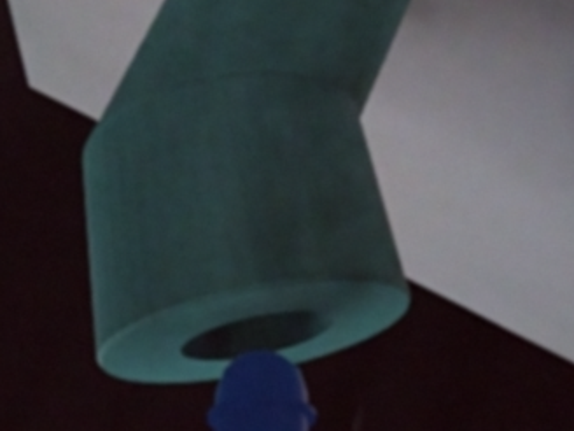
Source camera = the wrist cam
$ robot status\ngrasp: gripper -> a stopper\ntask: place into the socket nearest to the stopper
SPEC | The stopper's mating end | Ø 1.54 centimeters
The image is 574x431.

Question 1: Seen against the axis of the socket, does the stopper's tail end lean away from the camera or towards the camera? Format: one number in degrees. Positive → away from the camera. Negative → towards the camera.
-10
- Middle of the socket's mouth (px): [258, 337]
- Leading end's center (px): [260, 362]
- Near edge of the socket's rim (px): [254, 316]
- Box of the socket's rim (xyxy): [180, 310, 334, 360]
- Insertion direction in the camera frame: [-0.19, -0.81, 0.56]
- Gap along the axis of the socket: 3.0 mm
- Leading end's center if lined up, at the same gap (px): [262, 361]
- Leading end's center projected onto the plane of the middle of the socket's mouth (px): [256, 337]
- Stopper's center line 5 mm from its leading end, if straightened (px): [268, 405]
